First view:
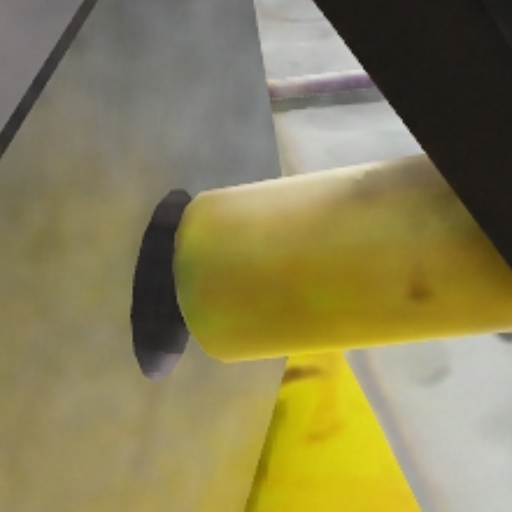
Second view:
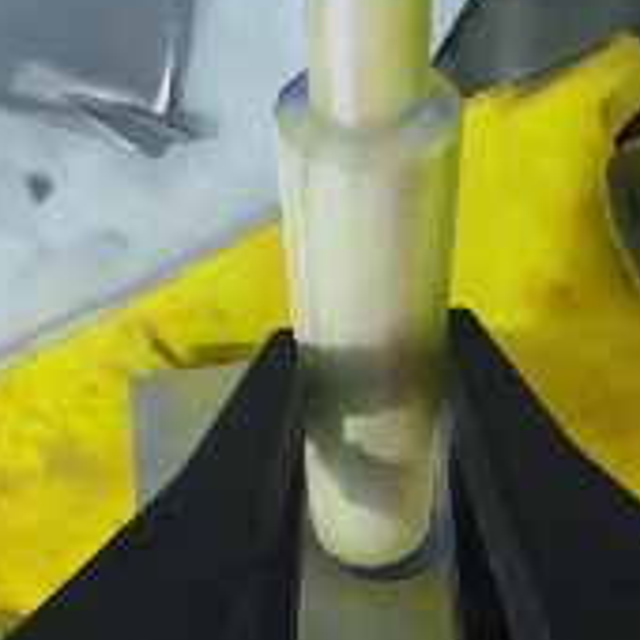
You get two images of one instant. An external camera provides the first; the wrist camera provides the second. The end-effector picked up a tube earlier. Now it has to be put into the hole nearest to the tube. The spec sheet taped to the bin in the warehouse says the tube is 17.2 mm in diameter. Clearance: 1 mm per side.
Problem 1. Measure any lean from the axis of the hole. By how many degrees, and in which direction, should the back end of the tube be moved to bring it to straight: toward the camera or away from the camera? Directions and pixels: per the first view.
12°, away from the camera
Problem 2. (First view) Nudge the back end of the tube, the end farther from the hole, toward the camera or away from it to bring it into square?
Away from it
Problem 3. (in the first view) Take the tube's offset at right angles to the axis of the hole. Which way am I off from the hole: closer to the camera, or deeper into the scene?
Deeper into the scene.
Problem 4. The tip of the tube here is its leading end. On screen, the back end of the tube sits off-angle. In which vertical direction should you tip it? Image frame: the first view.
Down
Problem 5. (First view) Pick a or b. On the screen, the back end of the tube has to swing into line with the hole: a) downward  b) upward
a
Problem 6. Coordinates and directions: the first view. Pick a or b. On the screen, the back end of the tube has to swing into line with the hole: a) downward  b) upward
a
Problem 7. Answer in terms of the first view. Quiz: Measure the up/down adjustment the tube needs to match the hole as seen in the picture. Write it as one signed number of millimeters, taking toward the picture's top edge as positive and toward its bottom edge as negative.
-1.3 mm
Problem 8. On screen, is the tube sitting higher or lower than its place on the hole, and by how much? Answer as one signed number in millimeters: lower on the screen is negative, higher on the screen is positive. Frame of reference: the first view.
+1.3 mm
